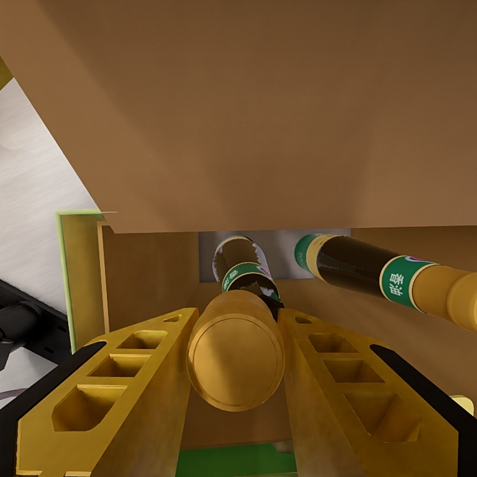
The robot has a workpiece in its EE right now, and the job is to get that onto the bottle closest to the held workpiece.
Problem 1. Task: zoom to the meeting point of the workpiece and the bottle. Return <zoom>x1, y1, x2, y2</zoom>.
<zoom>160, 260, 340, 440</zoom>
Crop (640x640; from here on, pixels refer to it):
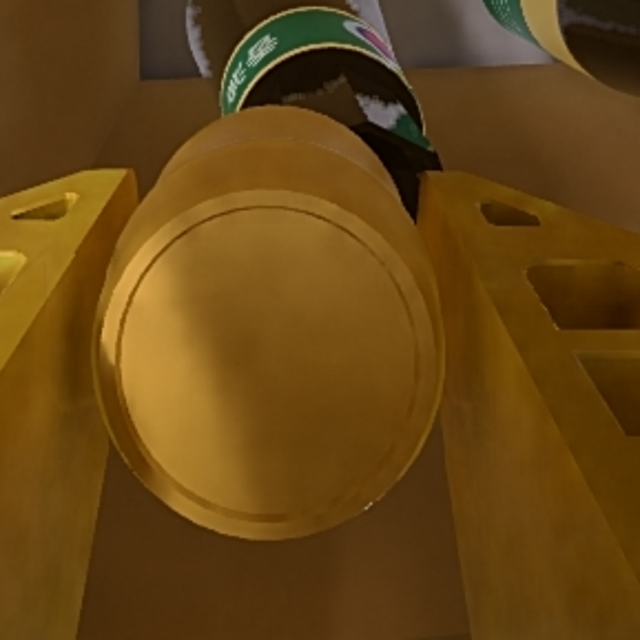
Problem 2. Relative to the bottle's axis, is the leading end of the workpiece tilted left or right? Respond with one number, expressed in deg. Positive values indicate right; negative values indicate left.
3
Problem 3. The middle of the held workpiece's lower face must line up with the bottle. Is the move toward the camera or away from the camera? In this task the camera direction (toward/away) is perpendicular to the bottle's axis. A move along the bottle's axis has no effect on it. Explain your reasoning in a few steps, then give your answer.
Leading end at [275, 234], bottle at [358, 222]
Gap along the axis ≈ 4.0 mm
Pushed straight on, it lands at [273, 220]
Its miss has a component of 24.4 px toward the camera
Scale that way ≈ 7.05 px/mm
Offset = 24.4 / 7.05 = 3.5 mm
So: Away
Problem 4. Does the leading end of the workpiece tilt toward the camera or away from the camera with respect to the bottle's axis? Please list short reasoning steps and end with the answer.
If it were straight, the workpiece would be seen about 26° from end-on
It's seen about 18° from end-on
Its back end leans 26 - 18 = 8° toward the camera, so its leading end points away from the camera
So: Away
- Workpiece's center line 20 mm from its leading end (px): [271, 296]
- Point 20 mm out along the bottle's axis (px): [389, 302]
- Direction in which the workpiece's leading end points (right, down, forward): [0.02, 0.07, 1.00]
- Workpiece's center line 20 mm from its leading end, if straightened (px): [287, 322]
